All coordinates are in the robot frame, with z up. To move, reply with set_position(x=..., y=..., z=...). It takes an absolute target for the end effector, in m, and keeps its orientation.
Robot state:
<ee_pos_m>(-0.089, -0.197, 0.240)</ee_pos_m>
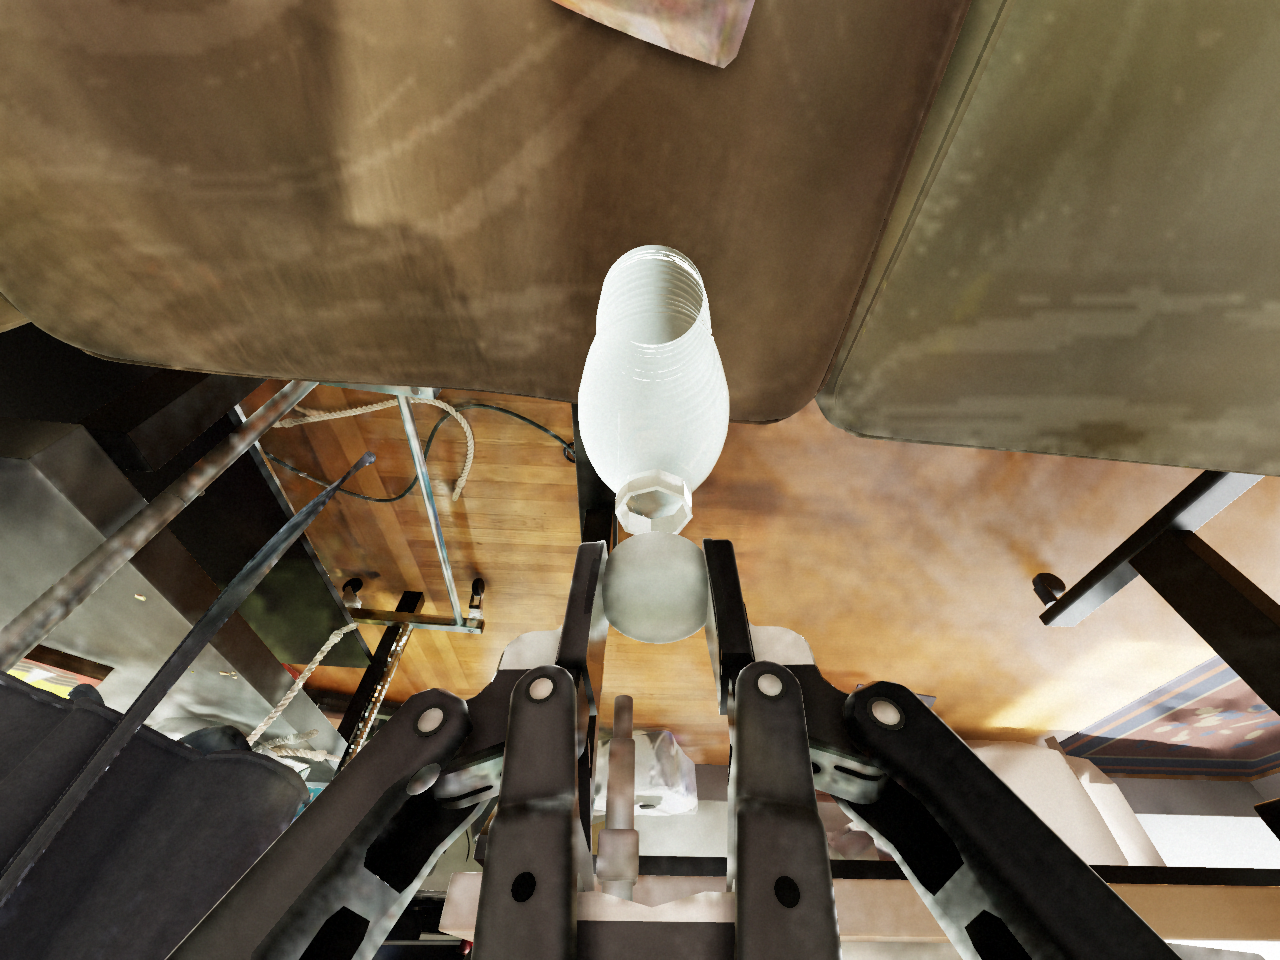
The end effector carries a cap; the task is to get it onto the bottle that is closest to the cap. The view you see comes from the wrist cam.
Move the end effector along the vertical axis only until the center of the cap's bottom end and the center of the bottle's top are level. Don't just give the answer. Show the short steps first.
Now at (-0.089, -0.197, 0.240)
Move by (0.000, 0.000, -0.024)
x: -0.089 + 0.000 = -0.089
y: -0.197 + 0.000 = -0.197
z: 0.240 - 0.024 = 0.216
Final answer: set_position(x=-0.089, y=-0.197, z=0.216)

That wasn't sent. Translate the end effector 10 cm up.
set_position(x=-0.089, y=-0.197, z=0.340)
